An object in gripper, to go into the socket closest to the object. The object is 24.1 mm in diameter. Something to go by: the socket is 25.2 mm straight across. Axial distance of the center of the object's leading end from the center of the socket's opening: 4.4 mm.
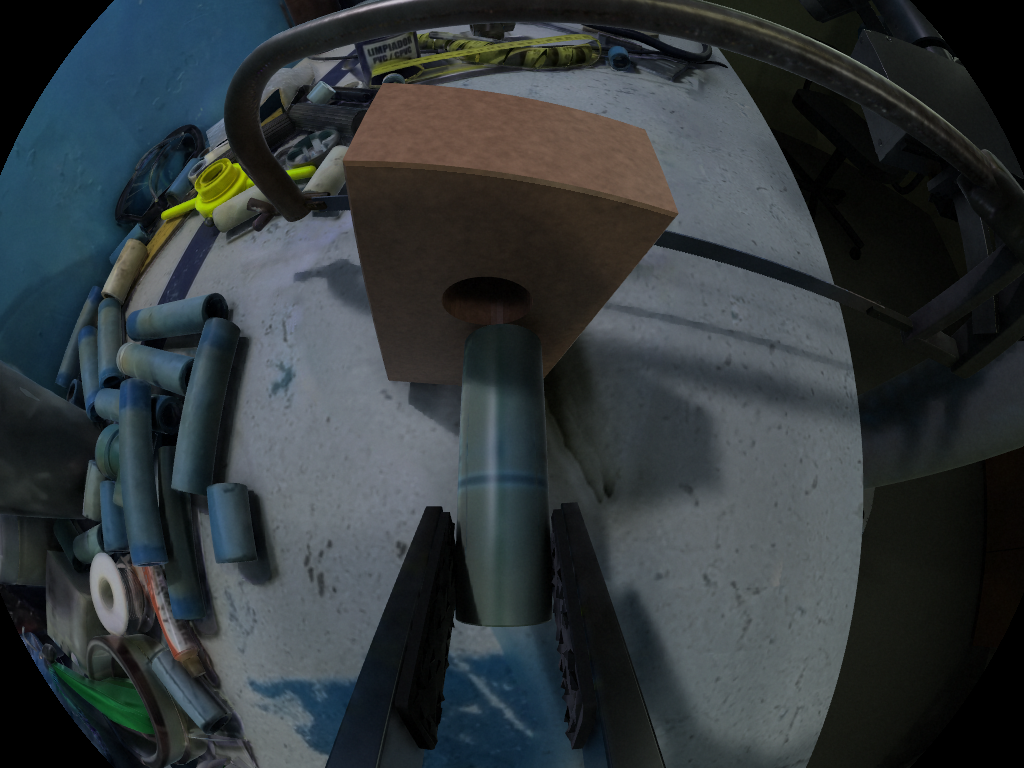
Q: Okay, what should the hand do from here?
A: Tilt the object's back end 8.0 degrees farther from the camera, pivoting on its leading end. Move the object 5 mm left and 18 mm closer to the camera. Then slide it straight in.
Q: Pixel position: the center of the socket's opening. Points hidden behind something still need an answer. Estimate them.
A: [487, 303]
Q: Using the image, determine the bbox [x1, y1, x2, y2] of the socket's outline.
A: [441, 276, 532, 324]
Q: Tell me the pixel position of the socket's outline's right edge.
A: [532, 304]
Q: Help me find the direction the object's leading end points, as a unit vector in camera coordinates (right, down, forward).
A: [-0.01, -0.89, 0.46]
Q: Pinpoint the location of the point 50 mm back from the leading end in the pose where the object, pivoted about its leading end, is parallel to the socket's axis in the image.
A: [502, 509]
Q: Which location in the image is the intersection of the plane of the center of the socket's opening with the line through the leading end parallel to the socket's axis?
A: [503, 333]
